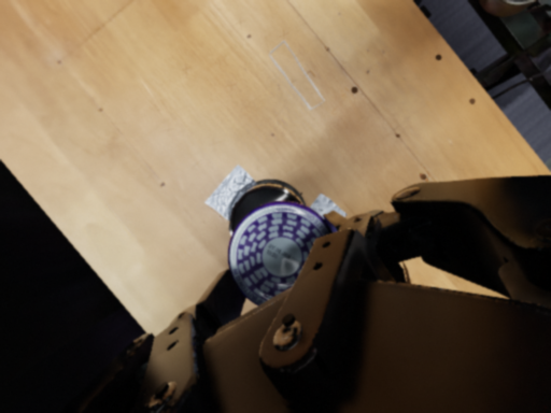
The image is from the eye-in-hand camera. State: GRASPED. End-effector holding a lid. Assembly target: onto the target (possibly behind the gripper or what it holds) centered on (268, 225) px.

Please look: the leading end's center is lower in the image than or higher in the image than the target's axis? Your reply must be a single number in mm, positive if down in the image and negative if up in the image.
16
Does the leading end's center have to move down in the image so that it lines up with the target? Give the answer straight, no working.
no
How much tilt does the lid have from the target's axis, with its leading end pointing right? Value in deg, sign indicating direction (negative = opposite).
6.7
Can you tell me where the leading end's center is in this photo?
[282, 254]
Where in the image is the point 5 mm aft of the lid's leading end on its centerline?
[282, 256]
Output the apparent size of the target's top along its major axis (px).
79
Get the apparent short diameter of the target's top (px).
77
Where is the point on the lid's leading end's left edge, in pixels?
[230, 252]
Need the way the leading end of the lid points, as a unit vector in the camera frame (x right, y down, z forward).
[0.09, -0.02, 1.00]
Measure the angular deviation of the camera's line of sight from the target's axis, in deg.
4.8
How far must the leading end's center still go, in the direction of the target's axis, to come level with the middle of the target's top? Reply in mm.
Unclear when looking along the axis: roughly 26 to 42 mm. A look from the side would help.
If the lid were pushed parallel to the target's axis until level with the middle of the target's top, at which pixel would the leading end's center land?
[280, 245]
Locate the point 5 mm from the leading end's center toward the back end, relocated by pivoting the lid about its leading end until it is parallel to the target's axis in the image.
[283, 255]
